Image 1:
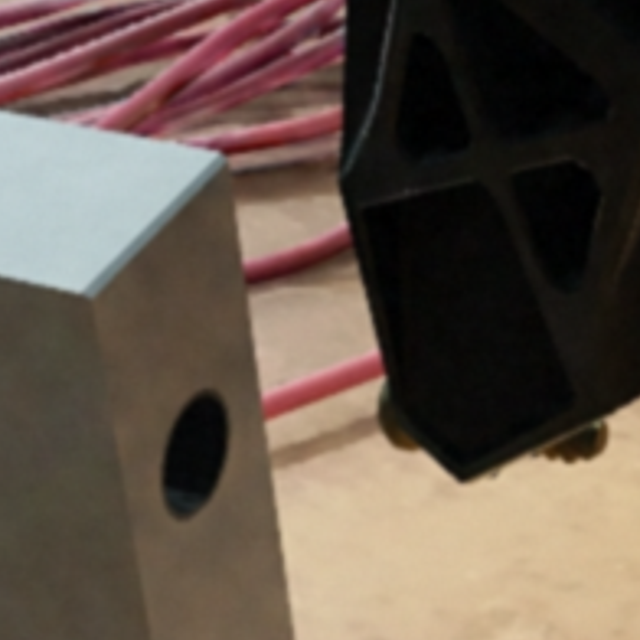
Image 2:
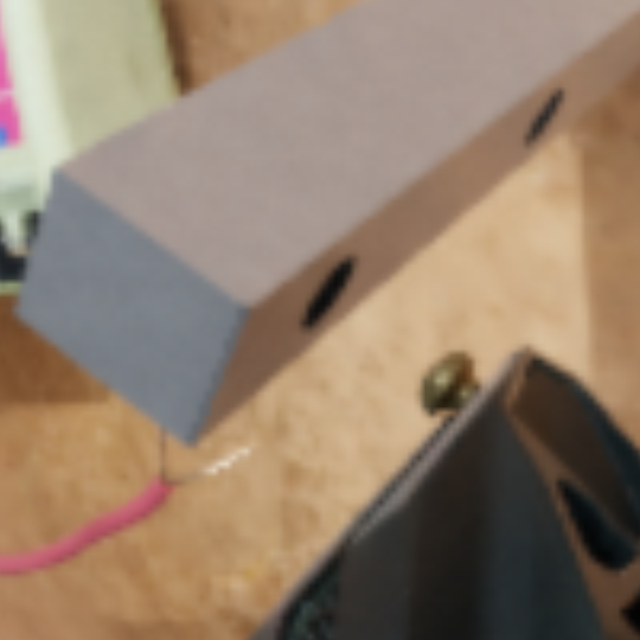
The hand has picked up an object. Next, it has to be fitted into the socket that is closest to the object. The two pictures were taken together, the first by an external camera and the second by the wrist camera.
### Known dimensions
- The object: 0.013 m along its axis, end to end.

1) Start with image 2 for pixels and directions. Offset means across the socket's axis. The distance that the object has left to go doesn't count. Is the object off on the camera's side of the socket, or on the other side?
the camera's side

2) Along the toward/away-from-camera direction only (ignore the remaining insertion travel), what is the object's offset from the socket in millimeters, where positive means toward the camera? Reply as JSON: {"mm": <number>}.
{"mm": 6}
